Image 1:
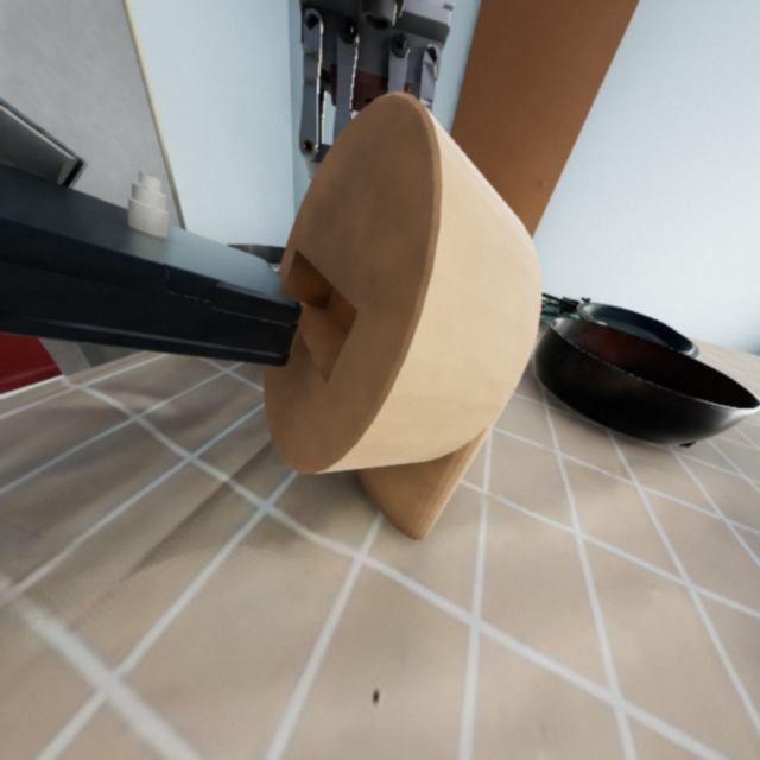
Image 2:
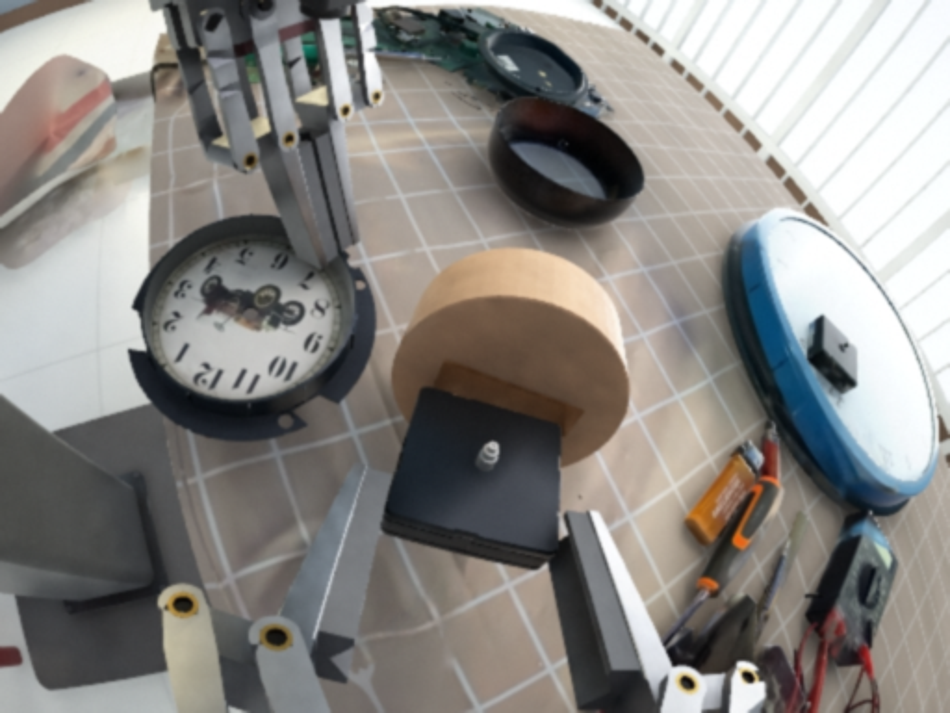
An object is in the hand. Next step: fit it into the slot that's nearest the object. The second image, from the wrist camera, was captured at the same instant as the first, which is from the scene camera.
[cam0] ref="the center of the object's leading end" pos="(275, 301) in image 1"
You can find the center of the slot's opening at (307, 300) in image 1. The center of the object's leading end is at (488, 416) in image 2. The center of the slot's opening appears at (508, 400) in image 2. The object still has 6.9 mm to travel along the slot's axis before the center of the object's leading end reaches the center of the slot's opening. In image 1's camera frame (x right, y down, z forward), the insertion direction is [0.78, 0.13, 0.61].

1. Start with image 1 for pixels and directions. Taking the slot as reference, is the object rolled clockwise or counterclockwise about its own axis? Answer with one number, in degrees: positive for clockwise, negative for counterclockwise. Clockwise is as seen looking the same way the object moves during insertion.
-4.2

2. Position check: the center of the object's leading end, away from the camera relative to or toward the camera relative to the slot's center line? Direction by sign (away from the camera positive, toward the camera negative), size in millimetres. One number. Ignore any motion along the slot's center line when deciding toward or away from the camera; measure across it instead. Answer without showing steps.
+6.9

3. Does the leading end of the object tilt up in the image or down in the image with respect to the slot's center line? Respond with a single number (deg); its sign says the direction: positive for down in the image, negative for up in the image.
-1.8

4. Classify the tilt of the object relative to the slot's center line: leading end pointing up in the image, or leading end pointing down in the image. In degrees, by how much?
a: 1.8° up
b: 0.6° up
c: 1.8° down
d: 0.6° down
a

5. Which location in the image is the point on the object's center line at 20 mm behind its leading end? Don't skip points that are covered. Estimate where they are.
(191, 278)

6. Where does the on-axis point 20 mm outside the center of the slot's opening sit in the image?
(227, 273)

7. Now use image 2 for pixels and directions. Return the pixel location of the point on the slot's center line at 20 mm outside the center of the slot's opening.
(503, 438)

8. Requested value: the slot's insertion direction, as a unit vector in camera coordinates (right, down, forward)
[0.15, -0.62, 0.77]

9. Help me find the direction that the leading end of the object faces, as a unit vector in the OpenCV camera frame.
[0.14, -0.65, 0.75]

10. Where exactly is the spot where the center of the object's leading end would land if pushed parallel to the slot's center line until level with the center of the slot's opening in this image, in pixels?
(490, 403)

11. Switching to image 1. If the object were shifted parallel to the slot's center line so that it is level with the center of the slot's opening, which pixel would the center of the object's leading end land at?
(298, 308)
